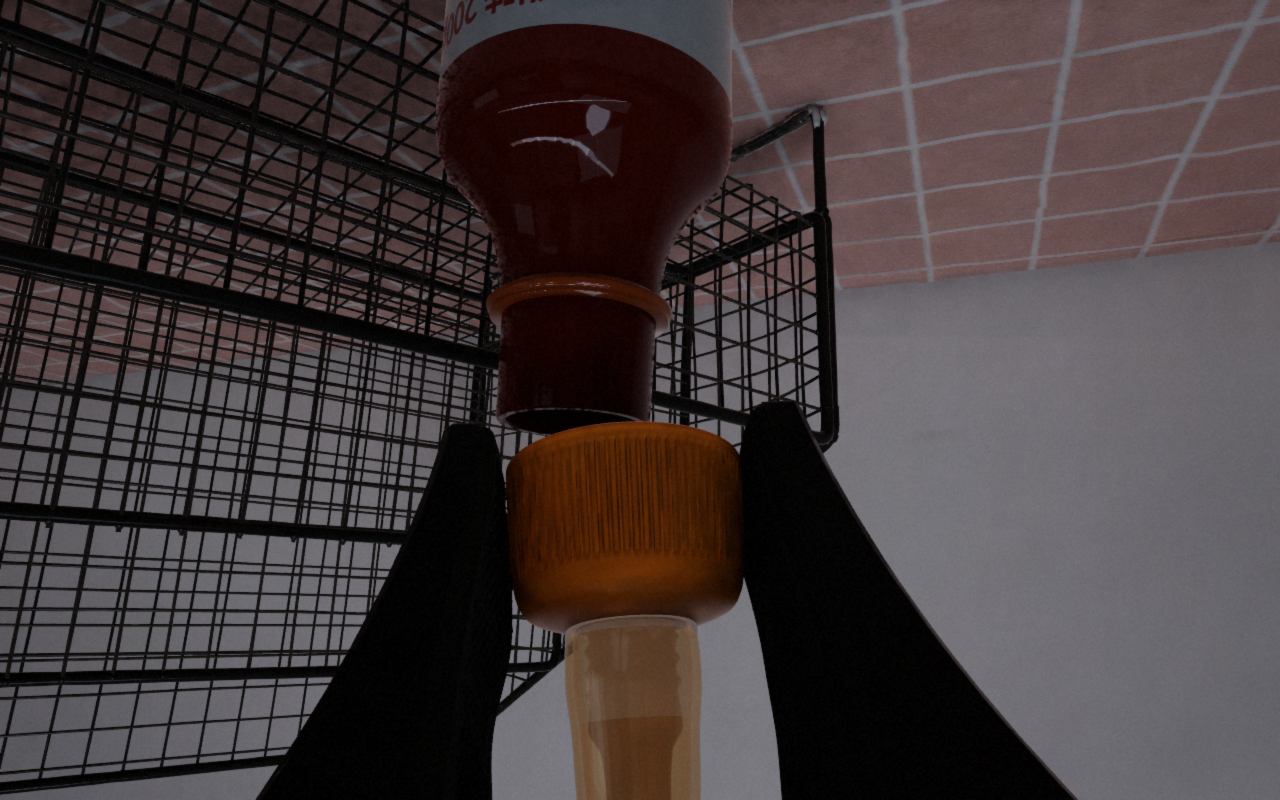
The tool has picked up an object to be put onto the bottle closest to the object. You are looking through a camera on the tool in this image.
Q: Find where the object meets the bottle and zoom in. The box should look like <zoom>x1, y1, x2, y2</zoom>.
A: <zoom>340, 140, 1000, 800</zoom>
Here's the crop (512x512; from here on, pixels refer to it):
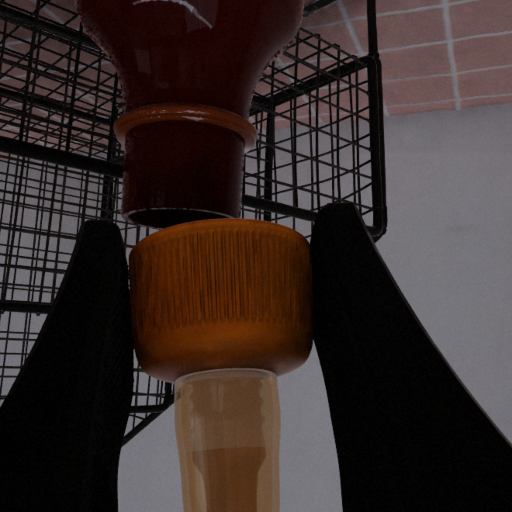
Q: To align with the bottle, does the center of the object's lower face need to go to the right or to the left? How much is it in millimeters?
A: 7.8 mm left
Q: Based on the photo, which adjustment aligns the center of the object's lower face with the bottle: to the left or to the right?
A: left
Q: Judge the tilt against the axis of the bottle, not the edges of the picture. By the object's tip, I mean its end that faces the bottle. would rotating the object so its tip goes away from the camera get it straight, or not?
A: no
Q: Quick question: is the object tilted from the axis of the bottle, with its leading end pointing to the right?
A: no
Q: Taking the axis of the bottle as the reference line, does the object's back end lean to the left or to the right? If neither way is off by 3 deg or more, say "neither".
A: right
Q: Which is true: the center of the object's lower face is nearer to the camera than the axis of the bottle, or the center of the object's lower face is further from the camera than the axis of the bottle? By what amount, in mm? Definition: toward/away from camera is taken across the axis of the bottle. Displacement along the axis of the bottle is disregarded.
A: 14.6 mm nearer
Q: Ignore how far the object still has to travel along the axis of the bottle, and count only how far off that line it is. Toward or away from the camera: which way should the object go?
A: Away from the camera
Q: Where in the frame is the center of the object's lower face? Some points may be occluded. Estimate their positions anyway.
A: (220, 254)
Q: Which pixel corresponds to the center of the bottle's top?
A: (180, 220)
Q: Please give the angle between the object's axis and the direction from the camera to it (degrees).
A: 69
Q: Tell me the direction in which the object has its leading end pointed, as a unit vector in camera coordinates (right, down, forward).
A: [-0.06, -0.90, 0.44]
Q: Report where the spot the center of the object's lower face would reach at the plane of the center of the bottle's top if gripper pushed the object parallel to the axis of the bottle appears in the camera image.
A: (221, 206)
